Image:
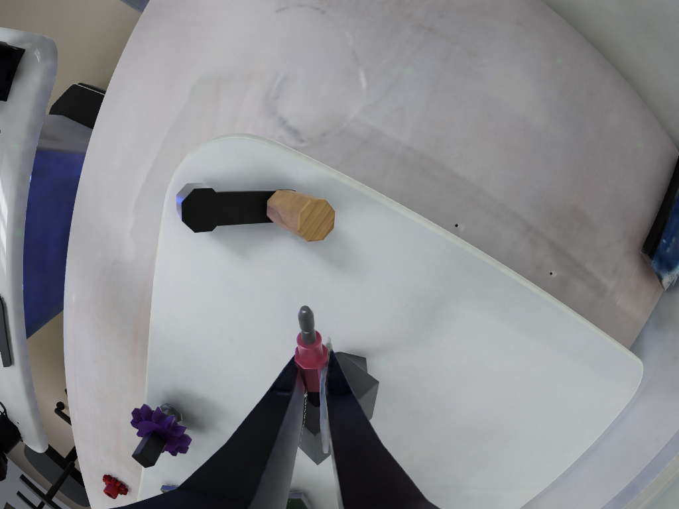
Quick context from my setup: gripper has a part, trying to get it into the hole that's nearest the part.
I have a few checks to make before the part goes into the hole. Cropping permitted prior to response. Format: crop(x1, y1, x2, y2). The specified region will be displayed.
crop(250, 270, 400, 420)
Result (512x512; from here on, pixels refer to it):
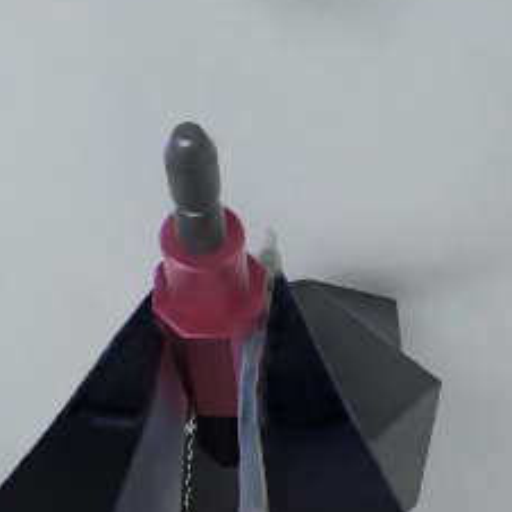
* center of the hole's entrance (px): (246, 422)
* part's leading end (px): (222, 373)
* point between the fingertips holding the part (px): (219, 308)
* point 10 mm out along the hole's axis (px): (244, 373)
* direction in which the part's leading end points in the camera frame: [0.00, 0.72, 0.70]
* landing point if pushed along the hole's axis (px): (227, 441)
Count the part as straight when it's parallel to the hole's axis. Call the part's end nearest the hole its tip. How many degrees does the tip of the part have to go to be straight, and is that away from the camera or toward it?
11°, toward the camera
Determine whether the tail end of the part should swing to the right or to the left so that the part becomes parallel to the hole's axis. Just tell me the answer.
right
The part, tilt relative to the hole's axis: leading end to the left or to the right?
right
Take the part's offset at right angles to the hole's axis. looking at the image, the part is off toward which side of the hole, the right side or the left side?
the left side
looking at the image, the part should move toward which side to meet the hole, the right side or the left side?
the right side
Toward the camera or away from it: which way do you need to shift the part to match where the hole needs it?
Away
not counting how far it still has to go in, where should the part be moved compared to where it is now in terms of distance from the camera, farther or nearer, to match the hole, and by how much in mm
farther, 3 mm
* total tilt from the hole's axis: 11°
